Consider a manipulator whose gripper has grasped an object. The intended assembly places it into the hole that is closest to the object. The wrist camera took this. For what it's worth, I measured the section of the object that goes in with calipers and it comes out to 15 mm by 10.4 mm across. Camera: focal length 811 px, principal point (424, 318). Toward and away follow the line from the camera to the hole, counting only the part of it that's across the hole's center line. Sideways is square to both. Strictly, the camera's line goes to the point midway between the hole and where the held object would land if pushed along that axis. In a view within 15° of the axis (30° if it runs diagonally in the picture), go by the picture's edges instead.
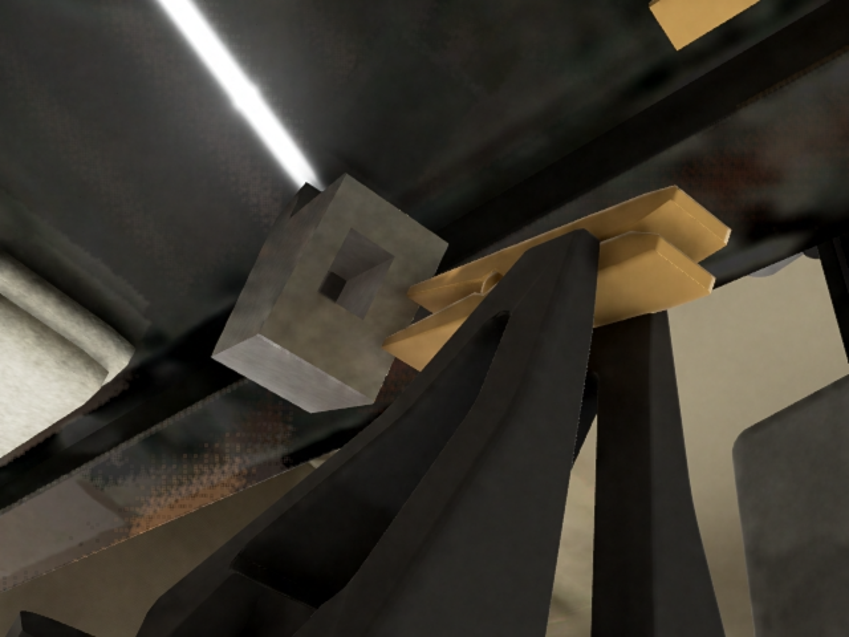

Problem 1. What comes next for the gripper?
Move the object 15.3 mm toward the top of the picture and 7.5 mm toward the viewer. Then slide it straight in.

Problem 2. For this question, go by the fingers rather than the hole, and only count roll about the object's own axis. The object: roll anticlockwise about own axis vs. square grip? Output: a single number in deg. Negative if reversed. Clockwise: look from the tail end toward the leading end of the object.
0.3

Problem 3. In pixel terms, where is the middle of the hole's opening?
(357, 273)

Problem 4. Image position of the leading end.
(415, 329)

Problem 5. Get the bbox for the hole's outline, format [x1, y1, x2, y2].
[317, 227, 395, 320]

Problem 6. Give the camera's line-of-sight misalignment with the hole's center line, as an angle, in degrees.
25.8

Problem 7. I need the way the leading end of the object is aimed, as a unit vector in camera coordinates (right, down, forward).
[-0.45, 0.15, 0.88]

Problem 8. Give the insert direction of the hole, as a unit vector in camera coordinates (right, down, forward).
[-0.46, 0.15, 0.88]

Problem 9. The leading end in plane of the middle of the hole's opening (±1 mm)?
yes

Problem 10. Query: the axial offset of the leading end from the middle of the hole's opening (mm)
0.5

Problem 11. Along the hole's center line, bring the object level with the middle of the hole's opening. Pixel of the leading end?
(414, 329)
